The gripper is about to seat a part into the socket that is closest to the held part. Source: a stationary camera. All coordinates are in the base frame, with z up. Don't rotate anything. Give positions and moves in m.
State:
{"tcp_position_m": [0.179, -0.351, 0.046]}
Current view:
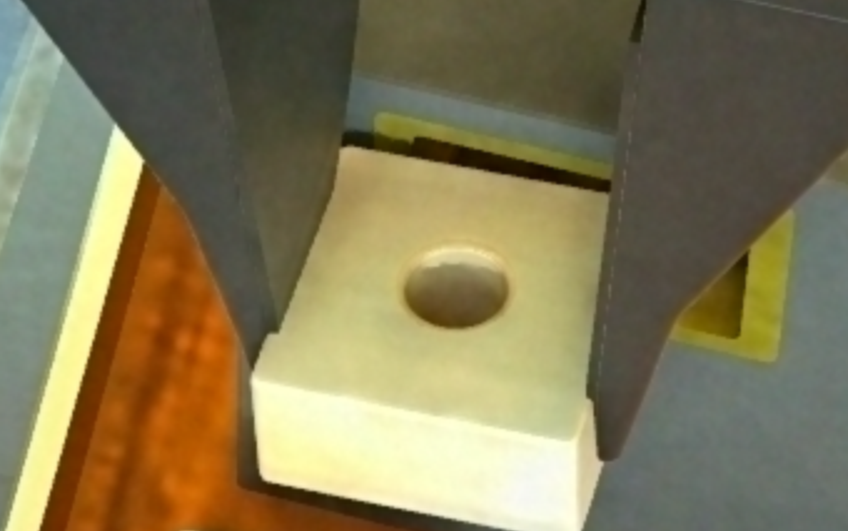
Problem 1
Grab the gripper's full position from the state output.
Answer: [0.179, -0.351, 0.046]
